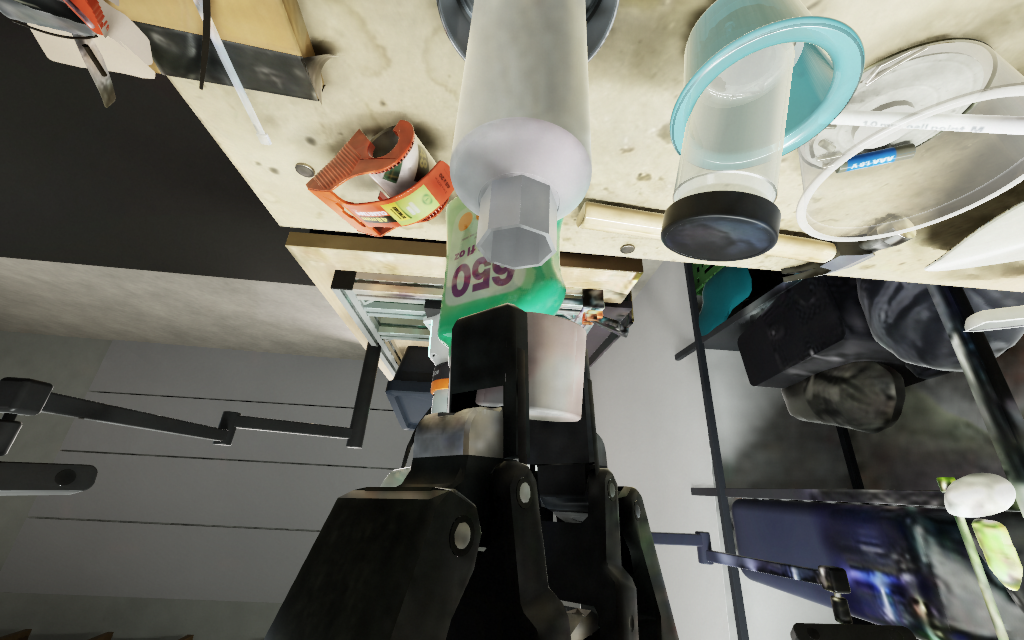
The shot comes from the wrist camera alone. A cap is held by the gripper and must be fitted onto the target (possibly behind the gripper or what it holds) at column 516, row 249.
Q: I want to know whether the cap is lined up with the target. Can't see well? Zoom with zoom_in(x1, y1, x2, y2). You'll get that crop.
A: zoom_in(420, 220, 650, 450)
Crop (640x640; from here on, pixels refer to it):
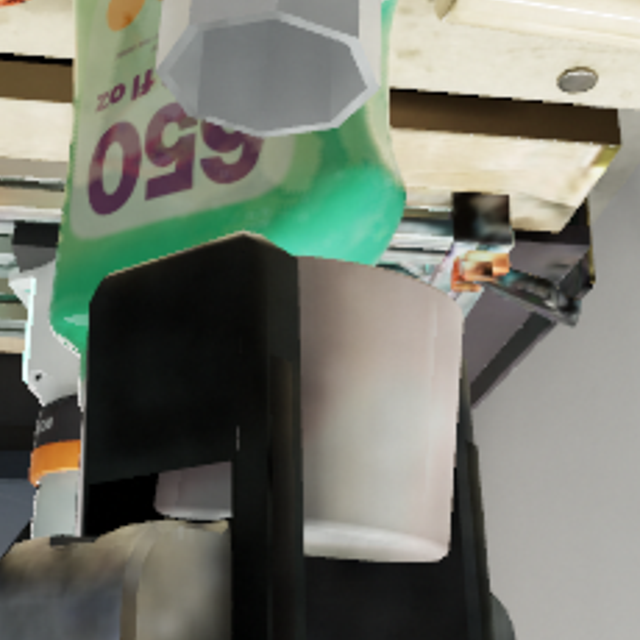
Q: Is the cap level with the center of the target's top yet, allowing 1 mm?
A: No
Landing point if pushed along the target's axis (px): (320, 81)
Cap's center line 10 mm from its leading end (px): (303, 393)
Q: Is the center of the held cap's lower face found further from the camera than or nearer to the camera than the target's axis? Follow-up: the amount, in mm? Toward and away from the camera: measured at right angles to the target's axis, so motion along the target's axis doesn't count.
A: 0 mm
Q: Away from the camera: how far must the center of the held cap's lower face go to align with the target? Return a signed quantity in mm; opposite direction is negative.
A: 0
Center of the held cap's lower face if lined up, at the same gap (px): (256, 302)
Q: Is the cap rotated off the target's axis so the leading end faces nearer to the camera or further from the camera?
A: Nearer
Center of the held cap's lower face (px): (313, 304)
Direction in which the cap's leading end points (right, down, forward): [0.12, -0.94, 0.31]
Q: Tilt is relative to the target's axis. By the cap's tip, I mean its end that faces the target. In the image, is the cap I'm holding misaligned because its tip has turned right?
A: Yes
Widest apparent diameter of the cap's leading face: 298 px
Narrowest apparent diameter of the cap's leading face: 86 px
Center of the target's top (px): (268, 80)
